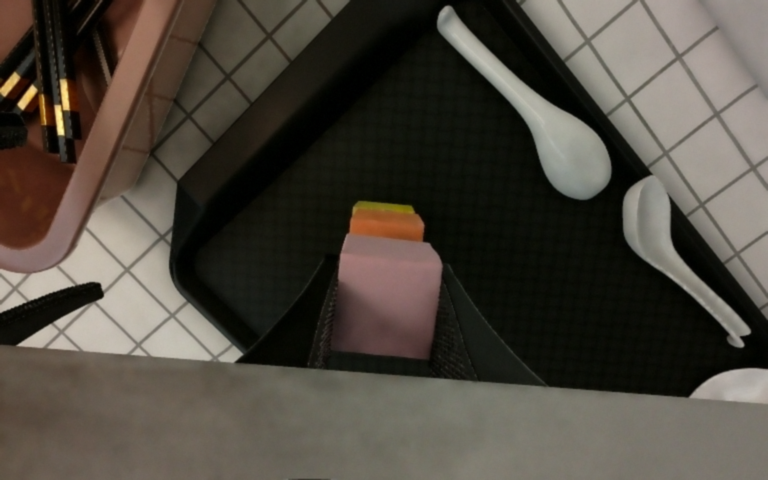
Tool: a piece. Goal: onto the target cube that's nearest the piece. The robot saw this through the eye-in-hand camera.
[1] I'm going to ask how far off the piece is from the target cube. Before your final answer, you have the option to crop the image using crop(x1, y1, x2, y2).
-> crop(300, 170, 460, 330)
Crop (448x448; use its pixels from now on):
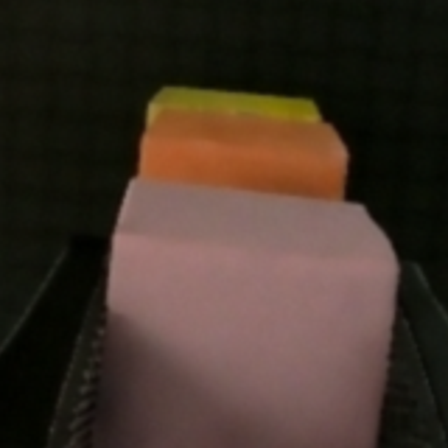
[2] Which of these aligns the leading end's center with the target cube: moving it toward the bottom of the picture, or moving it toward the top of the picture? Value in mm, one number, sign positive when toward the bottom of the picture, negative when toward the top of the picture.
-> -3
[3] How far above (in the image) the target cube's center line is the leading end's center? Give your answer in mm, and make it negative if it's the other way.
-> -3
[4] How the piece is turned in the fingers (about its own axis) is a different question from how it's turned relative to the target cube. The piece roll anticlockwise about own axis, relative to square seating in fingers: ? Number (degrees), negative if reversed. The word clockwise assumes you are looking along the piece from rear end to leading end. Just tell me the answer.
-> -1
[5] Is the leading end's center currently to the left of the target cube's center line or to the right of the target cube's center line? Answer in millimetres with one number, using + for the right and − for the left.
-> 0
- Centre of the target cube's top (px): (235, 244)
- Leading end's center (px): (232, 301)
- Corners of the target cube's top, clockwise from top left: (140, 132), (349, 152), (326, 351), (126, 332)
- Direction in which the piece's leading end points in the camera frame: [-0.04, -0.20, 0.98]
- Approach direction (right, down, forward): [0.02, -0.20, 0.98]
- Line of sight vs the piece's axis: 17°
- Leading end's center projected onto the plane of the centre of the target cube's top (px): (236, 260)
